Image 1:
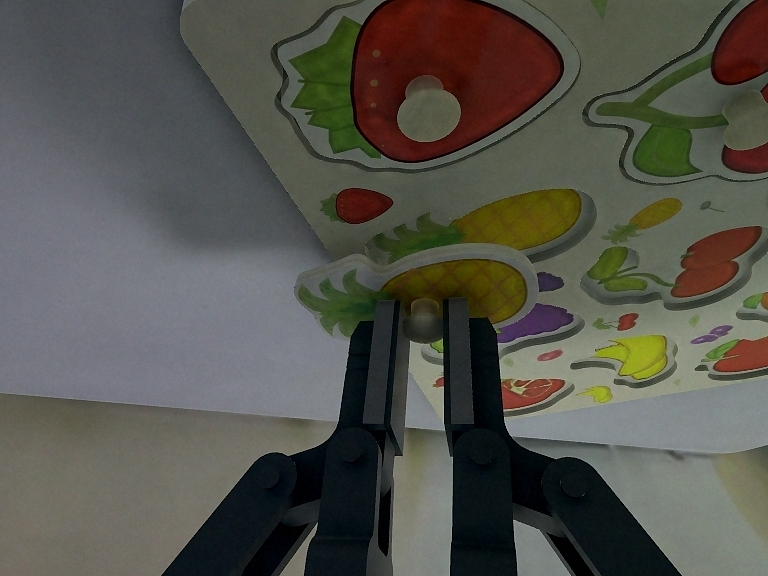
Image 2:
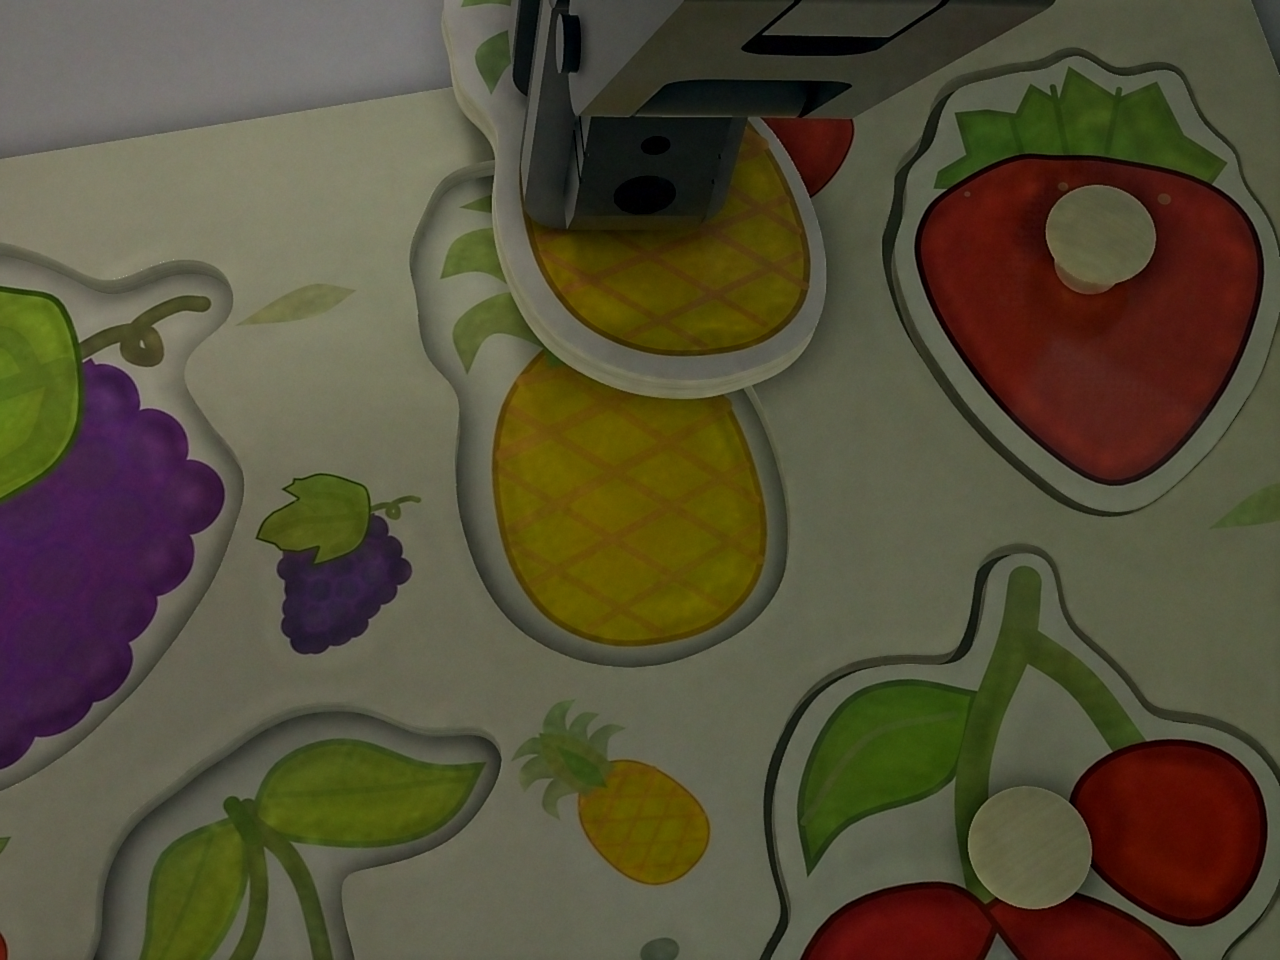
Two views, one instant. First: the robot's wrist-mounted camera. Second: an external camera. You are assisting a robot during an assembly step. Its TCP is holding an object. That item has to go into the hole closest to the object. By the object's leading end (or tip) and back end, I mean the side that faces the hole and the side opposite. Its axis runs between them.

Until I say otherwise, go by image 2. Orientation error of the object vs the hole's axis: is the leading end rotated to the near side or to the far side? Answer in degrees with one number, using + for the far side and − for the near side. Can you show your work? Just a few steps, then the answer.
If it were straight, the object would be seen about 32° from end-on
It's seen about 41° from end-on
Its back end leans 41 - 32 = 9° to the far side, so its leading end points to the near side
So: -9
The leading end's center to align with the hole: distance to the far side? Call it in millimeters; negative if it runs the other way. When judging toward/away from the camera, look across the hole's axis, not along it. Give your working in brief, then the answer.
Image 2: leading end at [638, 155], hole at [598, 391]
Image 1: leading end at [416, 291], hole at [480, 242]
Let g be the gap along the axis, d the offset away from image 2's camera, and s the offset to the right in image 2
s ≈ 3.3 mm
In image 2 it looks 27.5 mm out along the axis: 0.44 g + 0.9 d - 0.01 s = 27.5
In image 1 it looks 9.7 mm out along the axis: 0.83 g - 0.14 d - 0.55 s = 9.7
Solving: g = 17.6 mm, d = 22.0 mm
So: -22.0
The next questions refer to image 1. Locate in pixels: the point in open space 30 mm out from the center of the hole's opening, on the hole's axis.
[498, 328]
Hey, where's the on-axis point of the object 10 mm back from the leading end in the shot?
[414, 319]
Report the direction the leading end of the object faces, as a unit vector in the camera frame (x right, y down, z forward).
[0.07, -0.79, 0.61]
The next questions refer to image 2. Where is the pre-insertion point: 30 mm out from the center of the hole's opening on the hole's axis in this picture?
[602, 268]
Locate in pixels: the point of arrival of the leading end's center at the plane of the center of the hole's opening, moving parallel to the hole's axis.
[633, 232]
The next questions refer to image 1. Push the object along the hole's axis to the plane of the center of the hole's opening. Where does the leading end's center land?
[410, 241]
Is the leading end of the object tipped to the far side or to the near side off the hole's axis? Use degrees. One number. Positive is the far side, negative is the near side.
8
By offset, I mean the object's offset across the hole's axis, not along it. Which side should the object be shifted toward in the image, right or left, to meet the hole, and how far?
Right, 21.2 mm
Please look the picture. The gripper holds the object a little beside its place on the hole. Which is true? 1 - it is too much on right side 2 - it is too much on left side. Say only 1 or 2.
2
